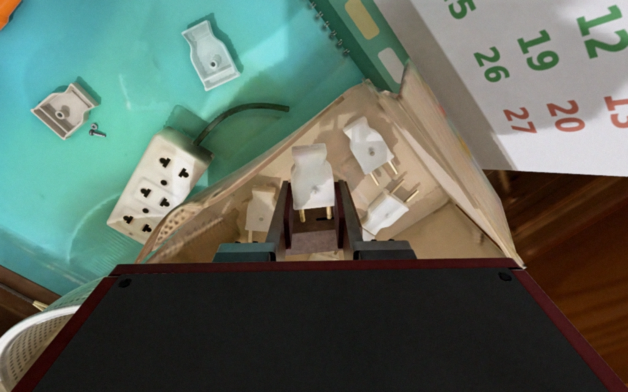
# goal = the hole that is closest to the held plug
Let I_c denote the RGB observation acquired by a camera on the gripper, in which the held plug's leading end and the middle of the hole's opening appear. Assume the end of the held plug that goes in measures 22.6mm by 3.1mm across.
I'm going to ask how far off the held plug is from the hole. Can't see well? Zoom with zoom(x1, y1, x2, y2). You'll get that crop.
zoom(260, 120, 390, 250)
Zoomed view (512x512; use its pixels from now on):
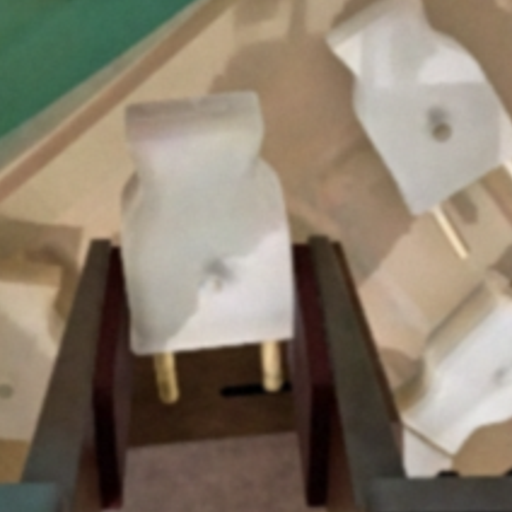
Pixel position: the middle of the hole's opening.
x=280, y=386
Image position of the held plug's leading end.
x=221, y=392
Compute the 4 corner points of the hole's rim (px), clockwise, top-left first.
x=218, y=387, x=340, y=375, x=343, y=386, x=219, y=398
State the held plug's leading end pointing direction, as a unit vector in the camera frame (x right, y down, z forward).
[0.08, 0.74, 0.66]
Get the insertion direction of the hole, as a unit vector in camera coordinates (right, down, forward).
[0.08, 0.88, 0.47]
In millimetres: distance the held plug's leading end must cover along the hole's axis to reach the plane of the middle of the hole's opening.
1.7 mm
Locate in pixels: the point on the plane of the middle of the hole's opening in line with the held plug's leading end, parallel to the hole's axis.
x=221, y=399
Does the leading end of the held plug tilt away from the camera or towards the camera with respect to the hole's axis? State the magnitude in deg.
14° away
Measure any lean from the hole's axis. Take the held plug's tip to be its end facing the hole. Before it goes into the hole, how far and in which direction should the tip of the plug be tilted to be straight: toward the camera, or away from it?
14° toward the camera
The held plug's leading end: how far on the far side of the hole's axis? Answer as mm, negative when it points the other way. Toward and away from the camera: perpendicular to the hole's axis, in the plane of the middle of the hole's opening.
-2.8
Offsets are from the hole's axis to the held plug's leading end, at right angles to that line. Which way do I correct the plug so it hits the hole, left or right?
right
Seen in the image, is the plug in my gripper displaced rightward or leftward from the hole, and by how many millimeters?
Leftward, 11.2 mm
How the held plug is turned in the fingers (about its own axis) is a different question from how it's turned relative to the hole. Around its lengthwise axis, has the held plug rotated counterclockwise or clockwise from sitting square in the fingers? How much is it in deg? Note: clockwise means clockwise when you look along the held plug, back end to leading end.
3° counterclockwise
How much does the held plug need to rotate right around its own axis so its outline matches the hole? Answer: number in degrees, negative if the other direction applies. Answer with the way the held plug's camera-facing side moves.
0
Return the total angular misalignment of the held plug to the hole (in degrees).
14
